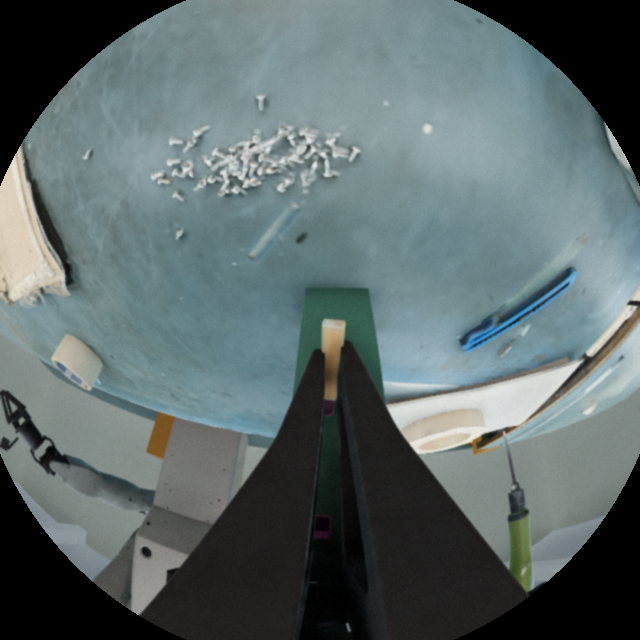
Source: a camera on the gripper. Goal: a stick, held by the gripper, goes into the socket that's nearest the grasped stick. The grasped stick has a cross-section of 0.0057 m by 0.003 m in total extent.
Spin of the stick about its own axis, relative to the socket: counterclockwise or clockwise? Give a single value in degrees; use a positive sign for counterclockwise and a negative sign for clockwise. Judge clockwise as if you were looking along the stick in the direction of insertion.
-6
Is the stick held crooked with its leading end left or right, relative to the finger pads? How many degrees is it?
0 degrees
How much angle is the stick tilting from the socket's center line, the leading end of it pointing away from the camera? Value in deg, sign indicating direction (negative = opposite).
2
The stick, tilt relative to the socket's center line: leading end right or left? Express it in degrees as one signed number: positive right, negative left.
-1
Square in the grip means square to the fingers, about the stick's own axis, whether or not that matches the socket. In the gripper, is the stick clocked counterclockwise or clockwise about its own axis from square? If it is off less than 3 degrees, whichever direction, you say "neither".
clockwise
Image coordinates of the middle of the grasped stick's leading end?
[329, 397]
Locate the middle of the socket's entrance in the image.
[319, 405]
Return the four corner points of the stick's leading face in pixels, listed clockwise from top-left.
[322, 392], [336, 394], [336, 401], [321, 399]
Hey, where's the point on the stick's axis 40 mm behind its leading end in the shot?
[333, 332]
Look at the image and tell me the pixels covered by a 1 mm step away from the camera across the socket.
2.1
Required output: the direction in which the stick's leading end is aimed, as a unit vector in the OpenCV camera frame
[0.00, 0.67, 0.74]
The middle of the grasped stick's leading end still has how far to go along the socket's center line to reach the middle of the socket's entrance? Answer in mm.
8.6 mm
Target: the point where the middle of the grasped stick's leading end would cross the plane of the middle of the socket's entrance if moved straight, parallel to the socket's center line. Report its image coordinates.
[329, 405]
